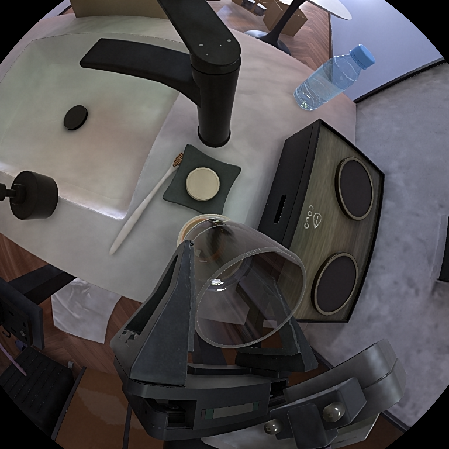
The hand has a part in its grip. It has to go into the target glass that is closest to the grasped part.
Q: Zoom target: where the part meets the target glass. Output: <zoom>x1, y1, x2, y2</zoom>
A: <zoom>120, 180, 260, 320</zoom>
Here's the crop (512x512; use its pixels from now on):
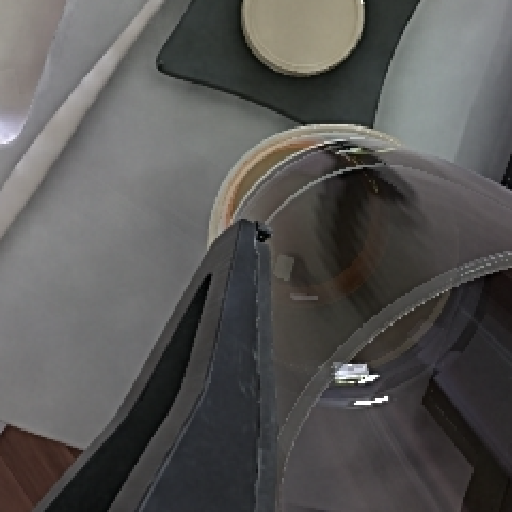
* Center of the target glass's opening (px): (337, 254)
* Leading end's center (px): (346, 260)
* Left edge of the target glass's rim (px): (214, 258)
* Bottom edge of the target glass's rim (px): (338, 370)
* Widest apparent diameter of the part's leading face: 252 px
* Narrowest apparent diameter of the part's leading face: 220 px
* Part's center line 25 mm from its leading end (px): (380, 307)
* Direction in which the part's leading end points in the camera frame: [-0.34, -0.27, 0.90]
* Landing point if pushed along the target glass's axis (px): (330, 245)
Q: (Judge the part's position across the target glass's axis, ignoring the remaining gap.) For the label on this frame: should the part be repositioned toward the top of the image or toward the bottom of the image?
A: Bottom
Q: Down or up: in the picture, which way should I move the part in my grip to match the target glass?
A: down
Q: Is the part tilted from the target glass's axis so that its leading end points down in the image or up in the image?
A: Up
